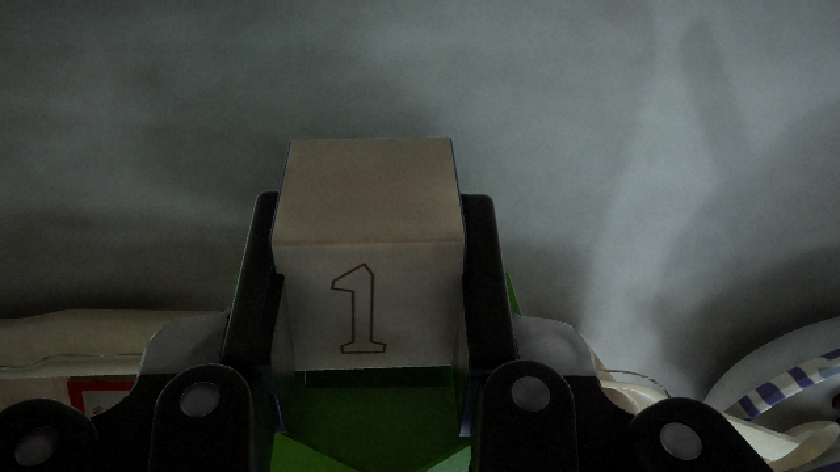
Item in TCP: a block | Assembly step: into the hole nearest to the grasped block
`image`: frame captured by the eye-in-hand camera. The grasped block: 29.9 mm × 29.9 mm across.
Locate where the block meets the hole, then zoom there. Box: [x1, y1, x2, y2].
[140, 22, 590, 472]
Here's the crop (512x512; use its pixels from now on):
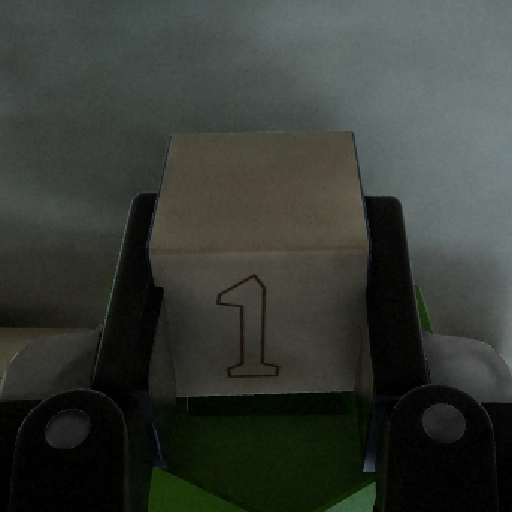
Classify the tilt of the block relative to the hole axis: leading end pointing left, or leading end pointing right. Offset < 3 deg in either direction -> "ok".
Right
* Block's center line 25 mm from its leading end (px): (262, 209)
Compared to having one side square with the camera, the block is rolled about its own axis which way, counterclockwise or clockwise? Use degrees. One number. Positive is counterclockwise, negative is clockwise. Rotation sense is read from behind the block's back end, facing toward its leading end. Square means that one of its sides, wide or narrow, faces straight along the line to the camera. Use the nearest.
-2.8
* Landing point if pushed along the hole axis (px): (264, 365)
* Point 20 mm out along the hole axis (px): (285, 264)
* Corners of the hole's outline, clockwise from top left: (191, 288), (347, 291), (372, 415), (186, 416)
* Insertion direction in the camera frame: [-0.12, 0.78, 0.61]
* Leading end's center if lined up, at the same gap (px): (280, 309)
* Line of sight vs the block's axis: 44.8 deg
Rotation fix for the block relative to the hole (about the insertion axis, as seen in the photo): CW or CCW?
CCW
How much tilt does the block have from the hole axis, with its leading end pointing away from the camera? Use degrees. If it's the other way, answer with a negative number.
1.1
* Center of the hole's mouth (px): (275, 347)
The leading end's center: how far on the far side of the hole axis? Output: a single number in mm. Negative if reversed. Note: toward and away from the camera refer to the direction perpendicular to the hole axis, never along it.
-4.8
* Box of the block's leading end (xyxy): [171, 267, 364, 399]
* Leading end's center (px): (268, 327)
